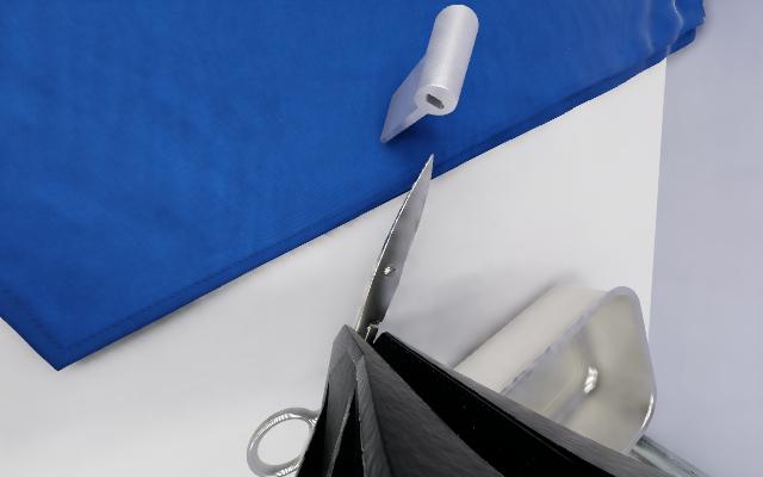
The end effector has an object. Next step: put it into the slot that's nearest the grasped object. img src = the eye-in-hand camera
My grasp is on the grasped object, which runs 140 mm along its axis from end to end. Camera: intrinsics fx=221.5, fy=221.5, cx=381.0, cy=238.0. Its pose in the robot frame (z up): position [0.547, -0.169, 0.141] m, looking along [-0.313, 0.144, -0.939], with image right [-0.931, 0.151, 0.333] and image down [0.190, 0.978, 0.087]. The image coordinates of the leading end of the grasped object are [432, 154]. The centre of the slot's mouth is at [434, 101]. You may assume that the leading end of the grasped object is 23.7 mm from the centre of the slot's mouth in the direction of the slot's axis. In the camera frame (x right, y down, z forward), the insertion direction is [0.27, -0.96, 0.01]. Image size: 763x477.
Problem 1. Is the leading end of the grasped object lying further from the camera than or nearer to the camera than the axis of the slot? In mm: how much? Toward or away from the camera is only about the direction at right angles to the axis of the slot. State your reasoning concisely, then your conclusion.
Leading end at [432, 154], slot at [434, 101]
Gap along the axis ≈ 23.7 mm
Pushed straight in, it lands at [449, 94]
Its miss has a component of 10.6 px nearer to the camera
Scale that way ≈ 1.76 px/mm
Offset = 10.6 / 1.76 = 6.0 mm
=> 6.0 mm nearer
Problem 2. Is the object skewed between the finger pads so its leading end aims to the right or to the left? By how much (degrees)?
0°
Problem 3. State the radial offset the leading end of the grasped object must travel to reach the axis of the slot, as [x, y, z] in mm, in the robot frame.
[1.6, -0.8, -7.5]
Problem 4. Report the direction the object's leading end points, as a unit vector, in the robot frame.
[-0.49, -0.87, 0.10]
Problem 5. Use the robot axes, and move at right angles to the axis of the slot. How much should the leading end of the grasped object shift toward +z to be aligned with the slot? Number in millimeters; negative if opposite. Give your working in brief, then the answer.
Move to the right ≈ -4.8 mm, along [-0.81, 0.40, 0.43]
Move further from the camera ≈ 6.0 mm, along [-0.38, 0.19, -0.90]
z: -4.8 × 0.43 + 6.0 × -0.9 = -7.5 mm
=> -7.5
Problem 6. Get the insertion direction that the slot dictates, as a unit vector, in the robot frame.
[-0.44, -0.90, 0.00]
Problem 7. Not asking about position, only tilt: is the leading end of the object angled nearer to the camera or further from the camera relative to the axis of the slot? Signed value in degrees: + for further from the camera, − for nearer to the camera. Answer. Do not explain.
-4
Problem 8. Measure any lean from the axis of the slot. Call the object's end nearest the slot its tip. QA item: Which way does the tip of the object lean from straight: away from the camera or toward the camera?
The tip leans 4° toward the camera.
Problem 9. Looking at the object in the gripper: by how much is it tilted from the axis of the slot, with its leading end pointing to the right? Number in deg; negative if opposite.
5
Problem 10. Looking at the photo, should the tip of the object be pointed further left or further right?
It should be pointed further left.
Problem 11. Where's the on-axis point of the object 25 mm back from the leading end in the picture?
[408, 216]
